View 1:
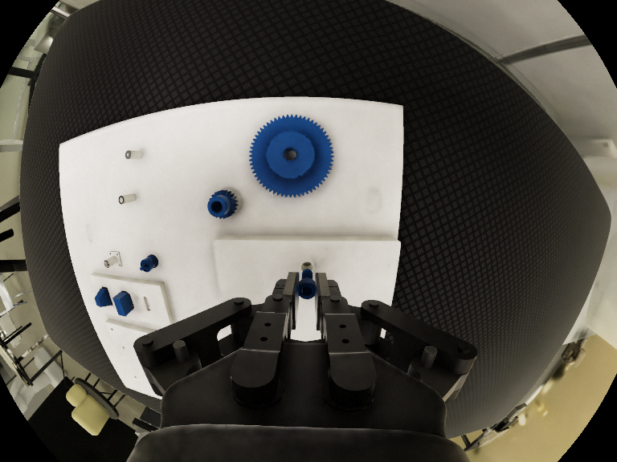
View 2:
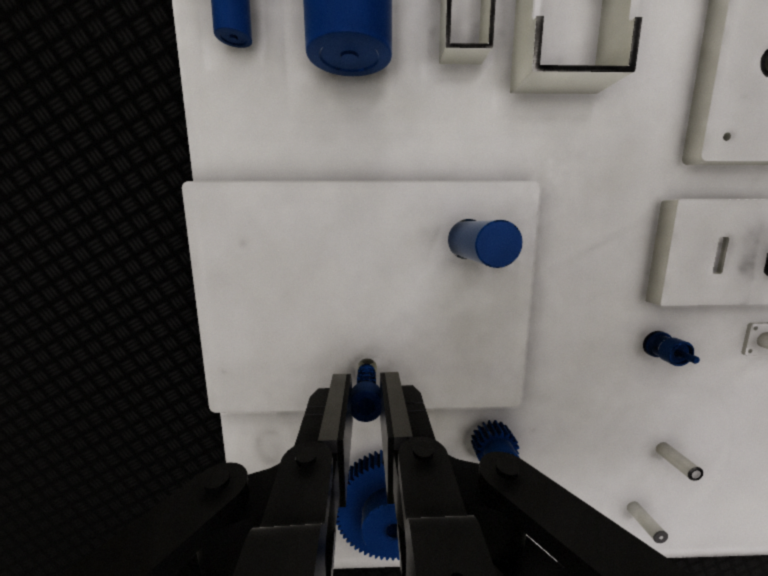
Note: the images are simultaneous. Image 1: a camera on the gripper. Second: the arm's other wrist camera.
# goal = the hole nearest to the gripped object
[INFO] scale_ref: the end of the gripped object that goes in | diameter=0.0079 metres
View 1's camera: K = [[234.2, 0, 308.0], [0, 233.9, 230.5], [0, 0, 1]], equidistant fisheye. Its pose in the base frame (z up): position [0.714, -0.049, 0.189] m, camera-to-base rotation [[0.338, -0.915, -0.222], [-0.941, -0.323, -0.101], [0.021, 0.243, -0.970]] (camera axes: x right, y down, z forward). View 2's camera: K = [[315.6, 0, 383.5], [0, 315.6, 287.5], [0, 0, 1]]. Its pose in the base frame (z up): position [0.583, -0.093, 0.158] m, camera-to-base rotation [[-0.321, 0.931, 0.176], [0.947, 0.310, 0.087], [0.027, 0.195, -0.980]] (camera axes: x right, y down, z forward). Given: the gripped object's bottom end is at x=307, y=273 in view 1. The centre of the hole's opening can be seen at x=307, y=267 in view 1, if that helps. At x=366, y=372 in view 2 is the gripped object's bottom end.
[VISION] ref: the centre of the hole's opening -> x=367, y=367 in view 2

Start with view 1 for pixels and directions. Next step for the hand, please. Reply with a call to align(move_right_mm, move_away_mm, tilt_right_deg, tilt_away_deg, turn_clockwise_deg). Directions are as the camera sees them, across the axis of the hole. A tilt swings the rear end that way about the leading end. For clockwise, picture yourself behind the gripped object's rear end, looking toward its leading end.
align(0.0, -1.6, 1, 0, 0)
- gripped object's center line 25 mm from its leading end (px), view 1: x=307, y=289
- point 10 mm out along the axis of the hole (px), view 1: x=307, y=272
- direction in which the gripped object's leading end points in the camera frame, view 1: [0.00, -0.25, 0.97]
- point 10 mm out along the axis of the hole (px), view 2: x=366, y=377
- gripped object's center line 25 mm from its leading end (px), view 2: x=366, y=402
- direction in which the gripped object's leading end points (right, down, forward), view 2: [-0.05, -0.19, 0.98]
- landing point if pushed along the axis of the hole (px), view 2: x=367, y=364
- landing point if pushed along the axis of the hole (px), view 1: x=307, y=269
